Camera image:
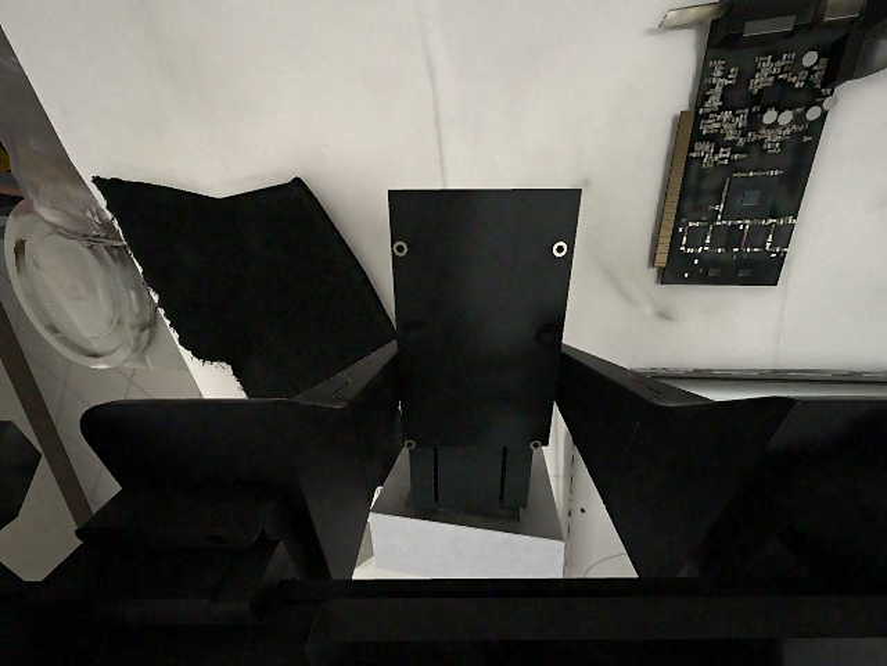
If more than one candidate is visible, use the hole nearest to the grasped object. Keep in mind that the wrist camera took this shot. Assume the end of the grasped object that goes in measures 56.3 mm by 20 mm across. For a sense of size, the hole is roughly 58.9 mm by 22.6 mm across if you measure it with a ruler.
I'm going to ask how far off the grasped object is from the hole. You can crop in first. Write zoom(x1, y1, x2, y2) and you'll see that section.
zoom(270, 100, 750, 580)
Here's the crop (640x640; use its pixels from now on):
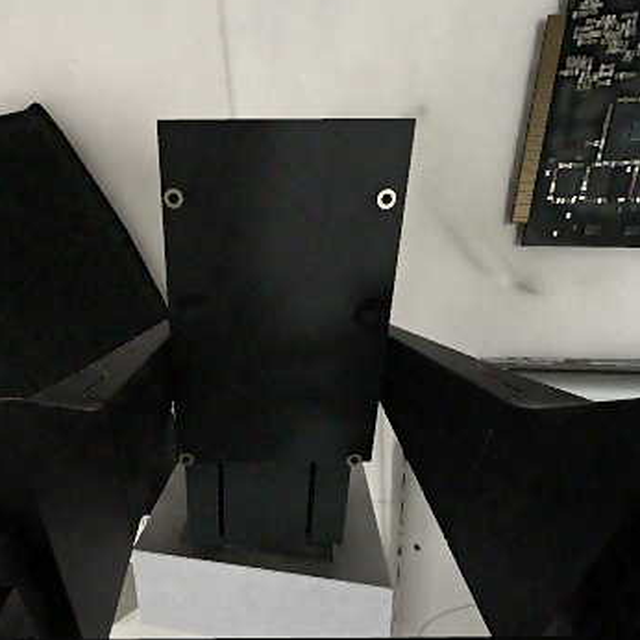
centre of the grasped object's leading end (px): (263, 521)
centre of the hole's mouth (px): (258, 526)
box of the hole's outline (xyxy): [178, 497, 338, 563]
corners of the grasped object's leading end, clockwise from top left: (194, 501), (328, 500), (342, 543), (189, 545)
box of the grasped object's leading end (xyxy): [189, 500, 342, 545]
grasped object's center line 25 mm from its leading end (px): (264, 468)
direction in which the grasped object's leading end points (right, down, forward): [0.01, 0.95, 0.30]
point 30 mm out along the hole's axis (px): (256, 460)
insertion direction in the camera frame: [0.04, 0.97, 0.23]
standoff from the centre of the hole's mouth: 0.24 cm
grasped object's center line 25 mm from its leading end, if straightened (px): (262, 465)
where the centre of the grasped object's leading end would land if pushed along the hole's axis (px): (263, 526)
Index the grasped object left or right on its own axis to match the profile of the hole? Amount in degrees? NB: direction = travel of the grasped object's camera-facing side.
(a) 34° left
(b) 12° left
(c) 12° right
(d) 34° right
b
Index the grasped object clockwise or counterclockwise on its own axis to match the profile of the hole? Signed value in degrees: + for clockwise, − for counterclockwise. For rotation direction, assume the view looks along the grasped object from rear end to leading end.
12
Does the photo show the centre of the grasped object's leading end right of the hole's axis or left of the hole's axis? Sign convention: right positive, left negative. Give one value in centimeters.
0.20
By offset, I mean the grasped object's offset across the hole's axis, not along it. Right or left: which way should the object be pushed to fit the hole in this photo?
It should be pushed to the left.
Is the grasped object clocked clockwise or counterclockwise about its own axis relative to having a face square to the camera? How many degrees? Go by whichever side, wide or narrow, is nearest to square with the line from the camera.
7° counterclockwise
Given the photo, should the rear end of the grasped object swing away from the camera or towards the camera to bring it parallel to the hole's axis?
away
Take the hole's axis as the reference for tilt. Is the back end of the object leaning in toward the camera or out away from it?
toward
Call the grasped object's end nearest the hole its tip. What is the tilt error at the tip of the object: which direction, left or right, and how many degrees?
Left, 2°
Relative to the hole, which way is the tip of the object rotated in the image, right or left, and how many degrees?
Left, 2 degrees
